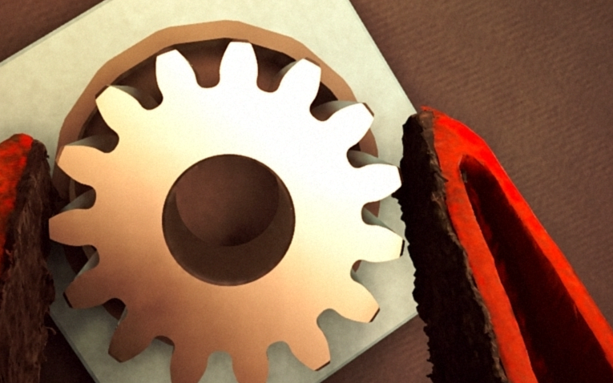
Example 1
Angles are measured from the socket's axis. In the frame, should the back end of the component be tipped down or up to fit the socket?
up
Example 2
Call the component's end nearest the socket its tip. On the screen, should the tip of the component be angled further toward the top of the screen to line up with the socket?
No
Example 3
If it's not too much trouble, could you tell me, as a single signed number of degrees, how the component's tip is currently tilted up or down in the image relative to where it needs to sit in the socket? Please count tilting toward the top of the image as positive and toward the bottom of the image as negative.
+3°
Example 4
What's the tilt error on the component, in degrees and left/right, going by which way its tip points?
6° right
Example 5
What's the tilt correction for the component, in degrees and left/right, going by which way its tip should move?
6° left
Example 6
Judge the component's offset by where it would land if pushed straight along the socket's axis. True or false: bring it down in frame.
False
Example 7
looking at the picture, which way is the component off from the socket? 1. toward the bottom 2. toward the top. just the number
1
